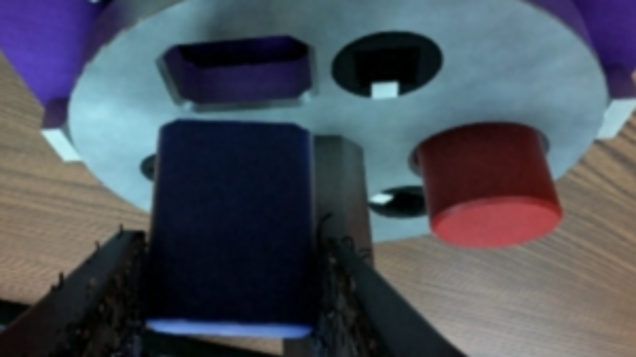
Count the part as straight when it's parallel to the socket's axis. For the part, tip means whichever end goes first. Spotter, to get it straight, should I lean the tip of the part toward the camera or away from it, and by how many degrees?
Away from the camera, 9°
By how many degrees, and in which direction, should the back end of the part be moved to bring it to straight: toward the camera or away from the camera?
9°, toward the camera
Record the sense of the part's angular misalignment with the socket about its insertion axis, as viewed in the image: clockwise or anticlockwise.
clockwise
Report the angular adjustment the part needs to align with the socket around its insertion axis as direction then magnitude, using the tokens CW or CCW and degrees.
CCW 11
